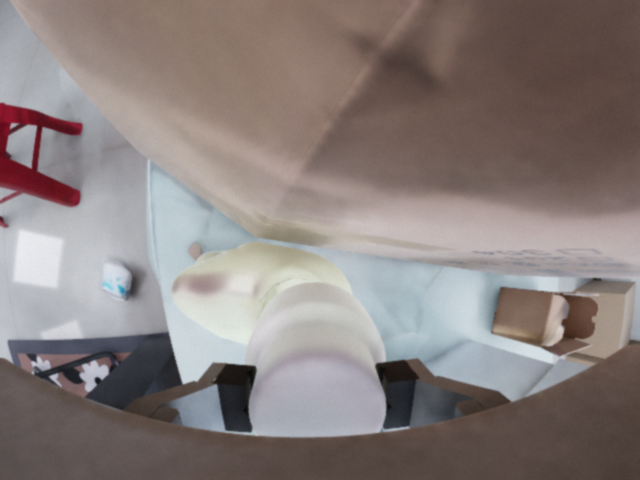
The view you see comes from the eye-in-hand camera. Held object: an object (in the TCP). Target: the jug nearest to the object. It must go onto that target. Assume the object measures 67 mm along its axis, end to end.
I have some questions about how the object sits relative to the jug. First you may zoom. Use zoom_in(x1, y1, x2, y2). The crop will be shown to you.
zoom_in(200, 240, 420, 460)
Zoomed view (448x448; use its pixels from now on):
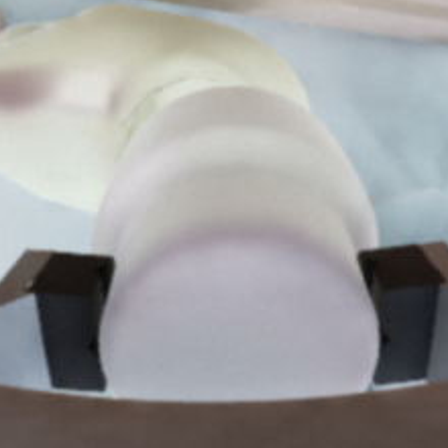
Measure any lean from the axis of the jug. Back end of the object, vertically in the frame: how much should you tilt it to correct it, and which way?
3°, up
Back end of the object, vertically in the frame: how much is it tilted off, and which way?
3°, down
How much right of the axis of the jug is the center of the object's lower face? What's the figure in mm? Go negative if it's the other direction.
0.6
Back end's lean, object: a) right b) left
b
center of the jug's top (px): (199, 159)
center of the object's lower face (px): (232, 199)
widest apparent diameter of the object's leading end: 233 px
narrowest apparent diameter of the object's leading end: 213 px
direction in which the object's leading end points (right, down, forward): [-0.03, 0.00, 1.00]
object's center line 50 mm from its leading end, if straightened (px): (308, 284)
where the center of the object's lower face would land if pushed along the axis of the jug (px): (201, 162)
